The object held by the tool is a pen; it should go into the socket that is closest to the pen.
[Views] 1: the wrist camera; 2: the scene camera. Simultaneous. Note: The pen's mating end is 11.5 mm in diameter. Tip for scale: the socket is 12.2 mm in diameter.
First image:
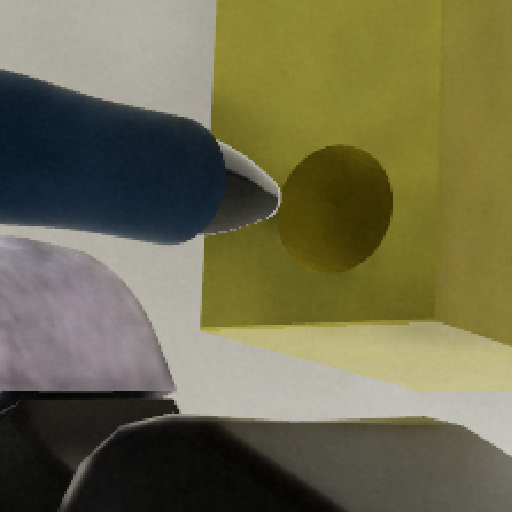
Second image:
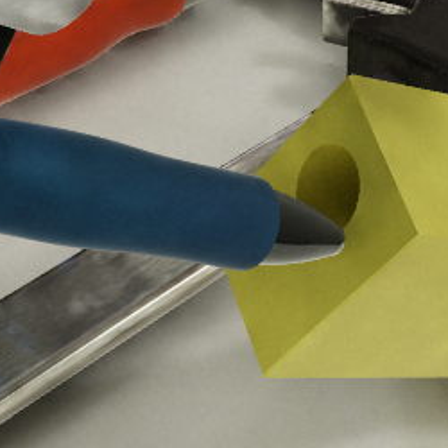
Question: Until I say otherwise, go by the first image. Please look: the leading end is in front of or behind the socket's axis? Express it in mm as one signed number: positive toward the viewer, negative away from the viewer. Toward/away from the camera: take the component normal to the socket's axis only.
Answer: -7.0

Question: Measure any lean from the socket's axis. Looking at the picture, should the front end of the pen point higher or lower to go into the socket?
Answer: lower

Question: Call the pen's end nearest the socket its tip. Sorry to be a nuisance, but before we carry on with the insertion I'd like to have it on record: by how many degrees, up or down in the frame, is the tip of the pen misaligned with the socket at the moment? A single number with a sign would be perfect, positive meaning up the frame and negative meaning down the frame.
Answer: +5.3°

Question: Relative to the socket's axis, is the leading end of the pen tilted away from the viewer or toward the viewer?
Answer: away

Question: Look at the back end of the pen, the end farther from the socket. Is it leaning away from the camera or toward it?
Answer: Toward it

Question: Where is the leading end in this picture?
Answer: (263, 198)

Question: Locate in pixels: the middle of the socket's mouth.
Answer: (333, 208)

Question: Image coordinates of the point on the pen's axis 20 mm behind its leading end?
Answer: (143, 174)

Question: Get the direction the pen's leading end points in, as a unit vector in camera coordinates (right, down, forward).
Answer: [0.59, 0.14, 0.79]

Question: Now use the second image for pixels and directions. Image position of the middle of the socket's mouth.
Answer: (327, 190)

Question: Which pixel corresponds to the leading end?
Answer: (334, 240)

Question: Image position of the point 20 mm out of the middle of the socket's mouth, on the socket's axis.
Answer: (203, 174)

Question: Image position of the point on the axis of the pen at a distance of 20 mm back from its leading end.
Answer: (218, 217)

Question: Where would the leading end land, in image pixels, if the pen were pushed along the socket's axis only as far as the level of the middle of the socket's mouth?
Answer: (339, 240)

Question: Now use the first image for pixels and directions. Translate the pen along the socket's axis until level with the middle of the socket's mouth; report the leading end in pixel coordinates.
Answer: (268, 200)

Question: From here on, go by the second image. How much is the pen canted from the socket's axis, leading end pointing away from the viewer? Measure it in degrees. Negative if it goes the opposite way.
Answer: 4.3

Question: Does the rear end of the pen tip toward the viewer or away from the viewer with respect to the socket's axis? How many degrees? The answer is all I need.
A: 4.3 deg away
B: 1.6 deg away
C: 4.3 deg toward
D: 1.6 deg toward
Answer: C
